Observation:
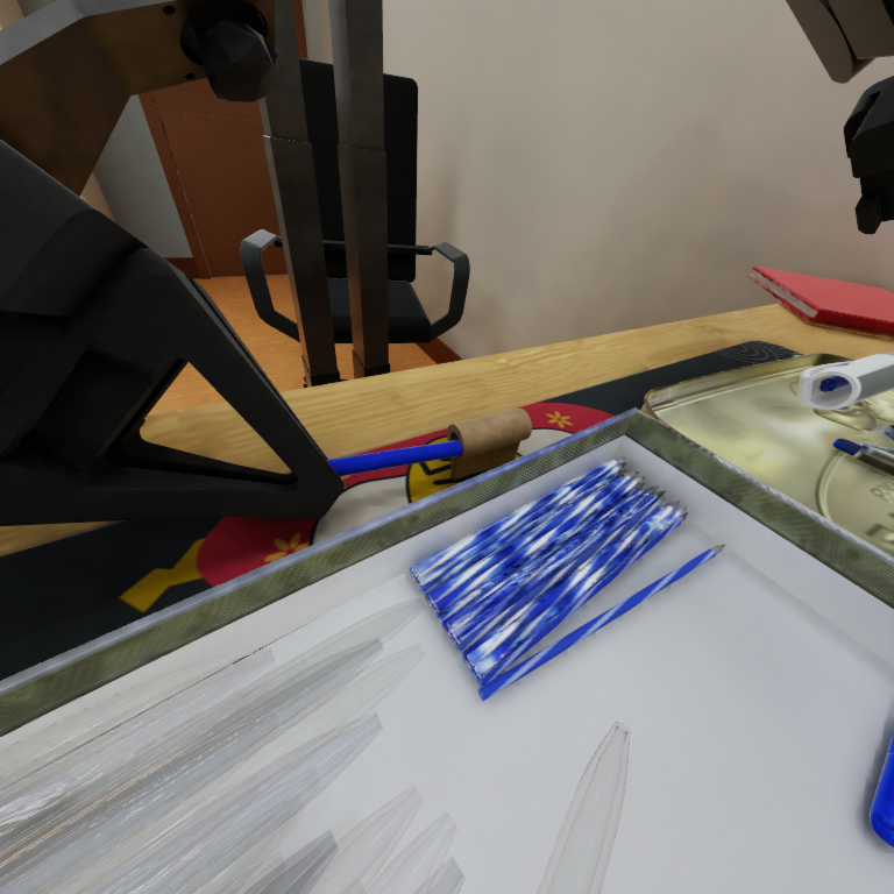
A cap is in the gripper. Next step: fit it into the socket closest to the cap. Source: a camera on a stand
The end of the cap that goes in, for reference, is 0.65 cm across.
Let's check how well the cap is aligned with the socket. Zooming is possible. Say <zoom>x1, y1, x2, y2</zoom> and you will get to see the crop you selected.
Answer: <zoom>370, 380, 490, 500</zoom>
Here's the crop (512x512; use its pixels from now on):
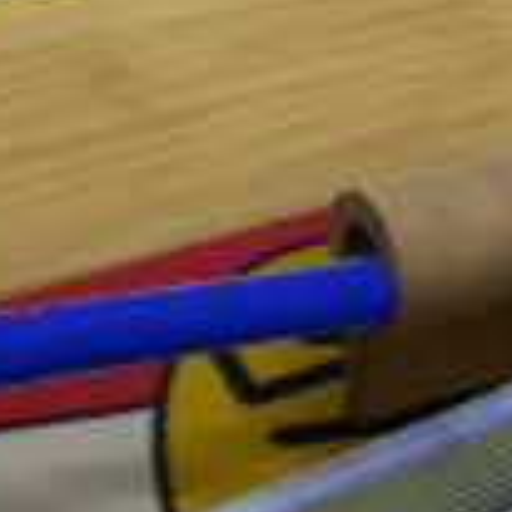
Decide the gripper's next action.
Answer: Tilt the cap's rear end 5.3° down in the image, pivoting on its leading end. Shift the cap 3.0 mm up in the image and 2.5 mm away from the camera. Then push it straight in.
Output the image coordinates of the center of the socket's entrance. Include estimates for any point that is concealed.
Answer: [363, 261]
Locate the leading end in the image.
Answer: [377, 289]
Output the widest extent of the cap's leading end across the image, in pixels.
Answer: 66 px
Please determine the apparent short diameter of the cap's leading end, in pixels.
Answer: 30 px
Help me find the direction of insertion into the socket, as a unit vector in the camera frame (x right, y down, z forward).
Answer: [0.88, -0.23, 0.41]
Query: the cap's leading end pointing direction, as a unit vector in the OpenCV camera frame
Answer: [0.90, -0.14, 0.42]
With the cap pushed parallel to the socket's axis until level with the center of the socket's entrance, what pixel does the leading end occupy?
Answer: [382, 288]
